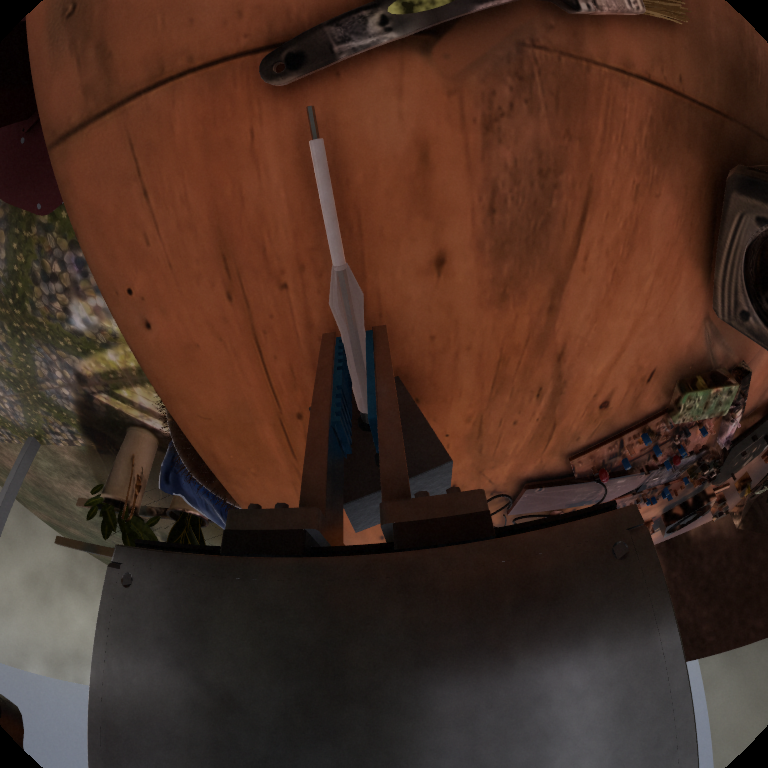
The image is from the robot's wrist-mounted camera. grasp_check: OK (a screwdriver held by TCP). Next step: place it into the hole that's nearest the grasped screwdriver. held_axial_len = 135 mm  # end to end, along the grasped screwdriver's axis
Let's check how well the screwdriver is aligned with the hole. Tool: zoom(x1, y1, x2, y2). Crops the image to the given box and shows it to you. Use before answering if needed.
zoom(330, 340, 430, 440)
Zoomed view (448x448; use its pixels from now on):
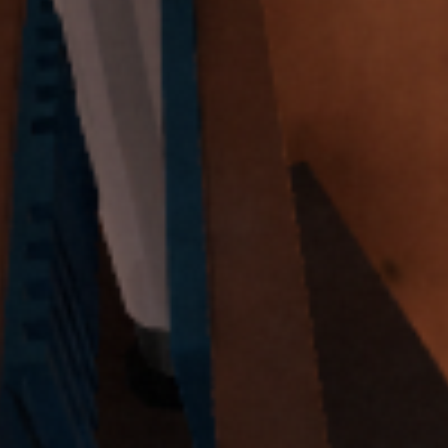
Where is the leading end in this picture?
[183, 348]
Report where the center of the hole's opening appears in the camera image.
[180, 363]
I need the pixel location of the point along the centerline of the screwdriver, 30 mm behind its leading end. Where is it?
[135, 124]
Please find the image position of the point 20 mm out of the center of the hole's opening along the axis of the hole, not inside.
[153, 236]
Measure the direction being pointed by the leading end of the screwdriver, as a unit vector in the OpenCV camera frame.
[0.13, 0.78, 0.62]
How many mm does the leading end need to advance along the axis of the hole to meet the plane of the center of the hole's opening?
2.8 mm
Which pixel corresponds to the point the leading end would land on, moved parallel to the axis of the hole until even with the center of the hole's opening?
[186, 365]
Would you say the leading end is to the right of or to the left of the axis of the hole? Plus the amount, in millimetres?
right, 0.6 mm
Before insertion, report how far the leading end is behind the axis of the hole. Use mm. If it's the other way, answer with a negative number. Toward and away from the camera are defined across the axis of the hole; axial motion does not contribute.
-0.5
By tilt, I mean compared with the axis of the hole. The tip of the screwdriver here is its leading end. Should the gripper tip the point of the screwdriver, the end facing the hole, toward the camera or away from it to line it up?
Away from it
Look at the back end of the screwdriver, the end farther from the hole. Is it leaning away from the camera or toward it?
Away
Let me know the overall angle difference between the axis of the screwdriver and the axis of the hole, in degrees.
6°
